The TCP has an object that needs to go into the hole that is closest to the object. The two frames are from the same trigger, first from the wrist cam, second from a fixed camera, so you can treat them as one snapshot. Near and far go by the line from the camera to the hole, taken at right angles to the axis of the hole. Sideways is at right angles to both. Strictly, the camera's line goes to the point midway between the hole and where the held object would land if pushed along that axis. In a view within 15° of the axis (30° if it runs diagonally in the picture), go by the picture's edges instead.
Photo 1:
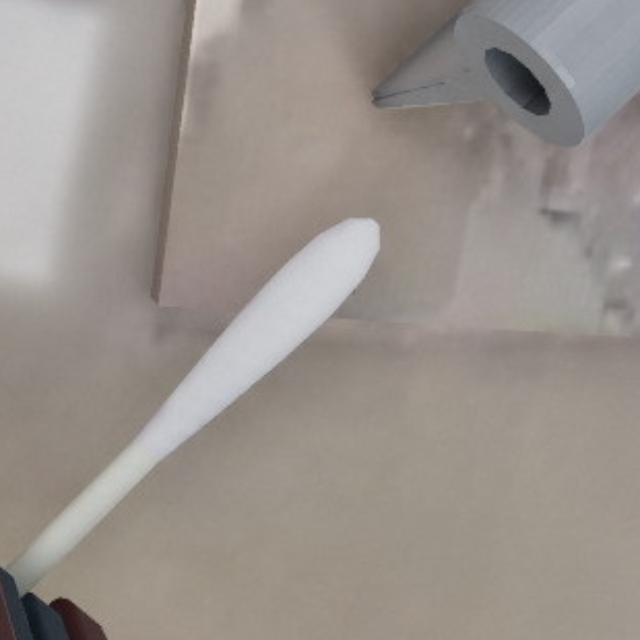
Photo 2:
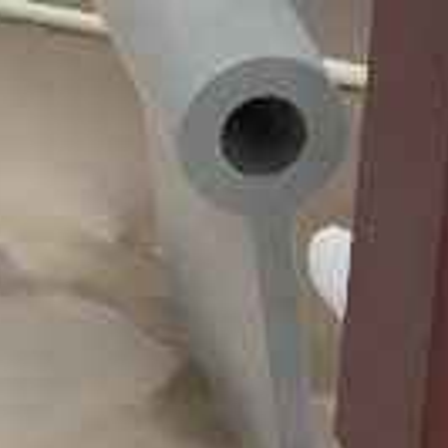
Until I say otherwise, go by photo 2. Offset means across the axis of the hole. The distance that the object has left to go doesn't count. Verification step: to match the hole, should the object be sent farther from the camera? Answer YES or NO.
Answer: NO
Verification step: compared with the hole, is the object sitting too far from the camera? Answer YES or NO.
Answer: YES
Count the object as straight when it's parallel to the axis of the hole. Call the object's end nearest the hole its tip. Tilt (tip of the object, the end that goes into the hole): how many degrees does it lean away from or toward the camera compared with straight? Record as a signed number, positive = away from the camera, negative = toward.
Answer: 4°
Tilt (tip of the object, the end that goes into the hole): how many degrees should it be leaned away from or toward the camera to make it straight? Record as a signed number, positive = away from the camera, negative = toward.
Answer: -4°
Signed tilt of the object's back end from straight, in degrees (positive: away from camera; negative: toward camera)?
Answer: -4°
